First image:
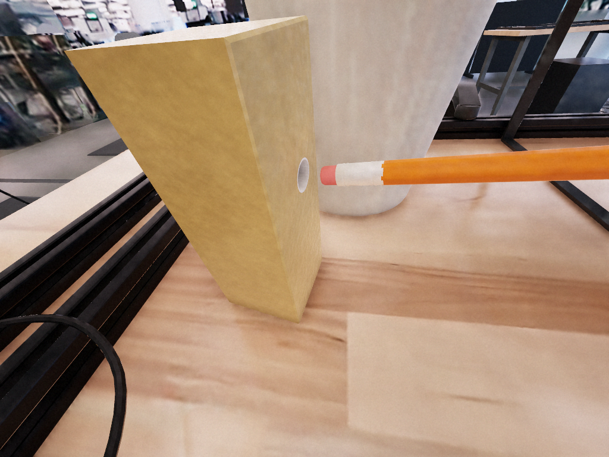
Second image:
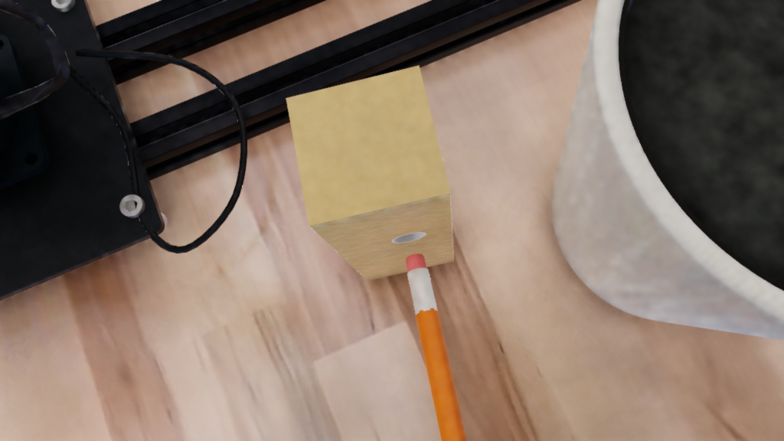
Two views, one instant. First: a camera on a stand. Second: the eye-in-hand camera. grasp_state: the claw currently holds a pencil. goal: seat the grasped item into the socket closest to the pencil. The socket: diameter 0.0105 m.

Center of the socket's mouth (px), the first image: (303, 175)
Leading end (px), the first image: (322, 175)
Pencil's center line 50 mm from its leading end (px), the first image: (516, 166)
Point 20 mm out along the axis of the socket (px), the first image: (363, 182)
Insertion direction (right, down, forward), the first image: [-0.94, -0.17, 0.29]
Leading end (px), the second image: (414, 256)
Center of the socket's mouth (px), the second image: (409, 237)
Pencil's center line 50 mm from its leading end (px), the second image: (448, 413)
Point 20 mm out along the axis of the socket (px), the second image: (422, 297)
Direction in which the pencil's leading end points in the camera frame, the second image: [-0.18, -0.89, 0.41]
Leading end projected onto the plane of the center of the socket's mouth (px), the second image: (410, 237)
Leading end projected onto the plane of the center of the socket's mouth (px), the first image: (303, 173)

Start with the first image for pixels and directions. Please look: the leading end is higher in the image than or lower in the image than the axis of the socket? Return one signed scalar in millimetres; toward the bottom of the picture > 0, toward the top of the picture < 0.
-0.5

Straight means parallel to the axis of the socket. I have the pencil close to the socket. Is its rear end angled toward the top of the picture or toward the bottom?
Top

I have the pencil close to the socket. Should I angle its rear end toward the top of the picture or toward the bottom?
Bottom

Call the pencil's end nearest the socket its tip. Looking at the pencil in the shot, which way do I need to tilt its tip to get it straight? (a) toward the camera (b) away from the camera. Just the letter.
a

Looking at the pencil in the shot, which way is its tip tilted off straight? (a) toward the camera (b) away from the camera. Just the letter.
b

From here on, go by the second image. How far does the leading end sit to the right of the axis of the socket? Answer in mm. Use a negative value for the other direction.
0.4
